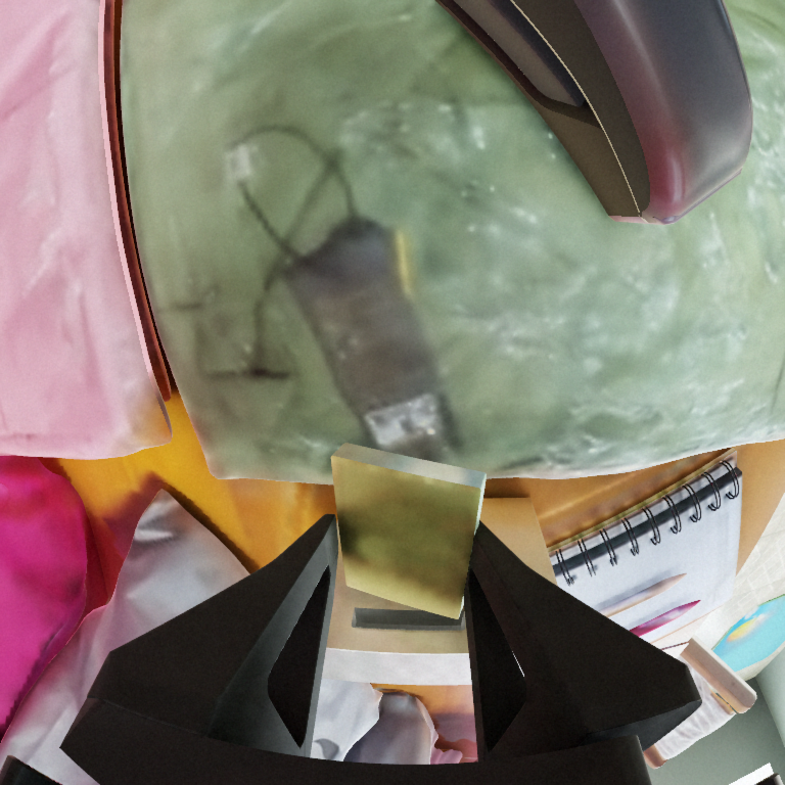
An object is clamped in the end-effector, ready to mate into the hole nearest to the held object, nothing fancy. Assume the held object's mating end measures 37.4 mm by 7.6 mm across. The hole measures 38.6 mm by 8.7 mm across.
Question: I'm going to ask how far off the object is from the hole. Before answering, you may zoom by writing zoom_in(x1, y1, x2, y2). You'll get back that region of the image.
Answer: zoom_in(280, 430, 520, 670)
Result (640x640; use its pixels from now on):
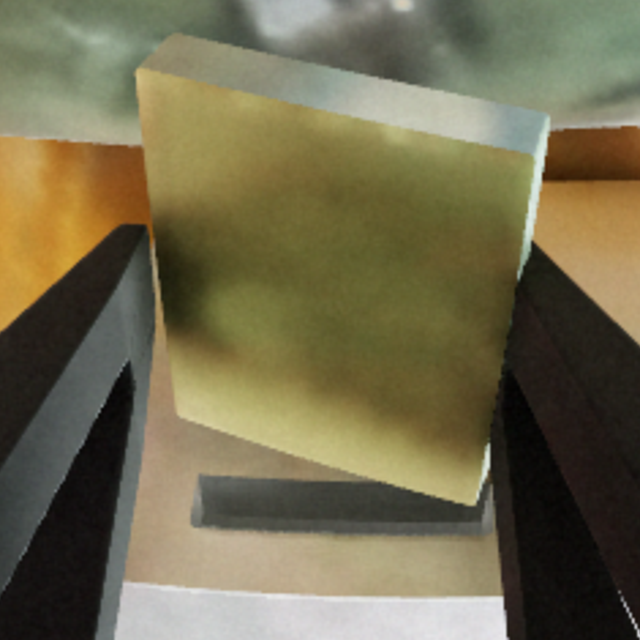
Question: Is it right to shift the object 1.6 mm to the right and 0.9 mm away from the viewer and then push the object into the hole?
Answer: No. Roll the object 18.9° anticlockwise, as seen from its rear end. Then make that move, and push it straight in.
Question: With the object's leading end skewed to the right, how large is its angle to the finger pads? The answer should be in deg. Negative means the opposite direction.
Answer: +0.6
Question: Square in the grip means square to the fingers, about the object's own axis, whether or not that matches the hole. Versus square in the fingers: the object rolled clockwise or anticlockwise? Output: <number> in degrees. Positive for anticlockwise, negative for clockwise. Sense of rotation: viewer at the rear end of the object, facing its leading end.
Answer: -20.8
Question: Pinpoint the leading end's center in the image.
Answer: (330, 444)
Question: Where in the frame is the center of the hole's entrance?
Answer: (342, 508)
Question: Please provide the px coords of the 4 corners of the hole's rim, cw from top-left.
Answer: (197, 473), (490, 482), (493, 536), (188, 527)
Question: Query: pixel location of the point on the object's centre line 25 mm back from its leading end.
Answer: (334, 297)
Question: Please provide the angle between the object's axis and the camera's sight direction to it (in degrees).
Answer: 37.7
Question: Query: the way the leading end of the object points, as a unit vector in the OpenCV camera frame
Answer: [0.00, 0.92, 0.40]
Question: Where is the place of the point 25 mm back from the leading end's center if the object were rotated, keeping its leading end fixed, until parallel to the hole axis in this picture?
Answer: (332, 302)
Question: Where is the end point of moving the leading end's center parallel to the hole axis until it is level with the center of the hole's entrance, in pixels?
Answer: (329, 513)
